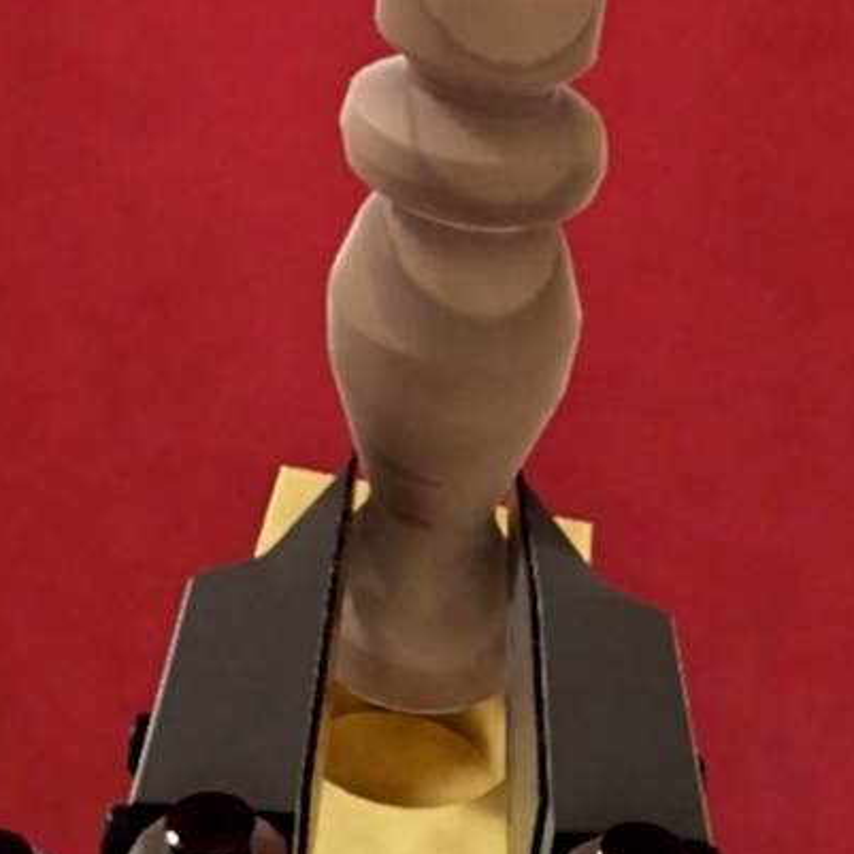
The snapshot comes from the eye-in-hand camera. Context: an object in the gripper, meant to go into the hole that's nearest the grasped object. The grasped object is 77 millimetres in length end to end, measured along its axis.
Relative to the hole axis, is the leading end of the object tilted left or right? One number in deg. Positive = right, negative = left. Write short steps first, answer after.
Leading end at (414,648)
50 mm back along its center line: (487,250)
If it were straight, that would be at (490,258)
The difference has a component of 5.0 px left
At about 11.56 px/mm, that's 5.0 / 11.56 = 0.4 mm
Its rear end leans asin(0.4 / 50) = 0° that way
Answer: 0
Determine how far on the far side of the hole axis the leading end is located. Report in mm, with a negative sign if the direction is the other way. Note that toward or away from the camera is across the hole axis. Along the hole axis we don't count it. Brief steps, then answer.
Leading end at (414,648), hole at (405,717)
Gap along the axis ≈ 7.4 mm
Pushed straight in, it lands at (405,693)
Its miss has a component of 23.7 px to the far side
Scale that way ≈ 6.98 px/mm
Offset = 23.7 / 6.98 = 3.4 mm
Answer: 3.4
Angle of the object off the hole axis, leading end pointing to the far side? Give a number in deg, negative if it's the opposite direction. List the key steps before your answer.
If it were straight, the object would be seen about 43° from end-on
It's seen about 44° from end-on
Its rear end leans 44 - 43 = 1° to the far side, so its leading end points to the near side
Answer: -1
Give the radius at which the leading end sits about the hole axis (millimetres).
3.4 mm
